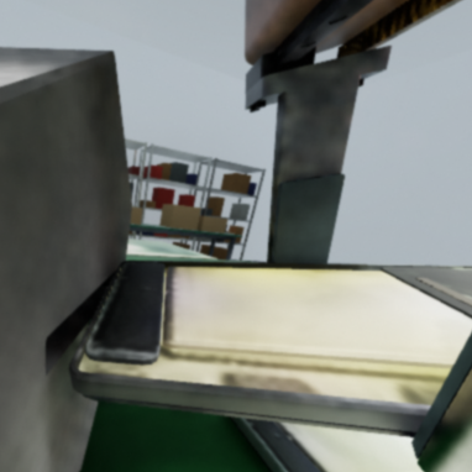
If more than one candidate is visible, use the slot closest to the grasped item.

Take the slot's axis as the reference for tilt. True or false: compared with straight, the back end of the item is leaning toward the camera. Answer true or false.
true

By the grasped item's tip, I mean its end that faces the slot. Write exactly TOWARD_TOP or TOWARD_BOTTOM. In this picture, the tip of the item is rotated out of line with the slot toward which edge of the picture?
TOWARD_BOTTOM
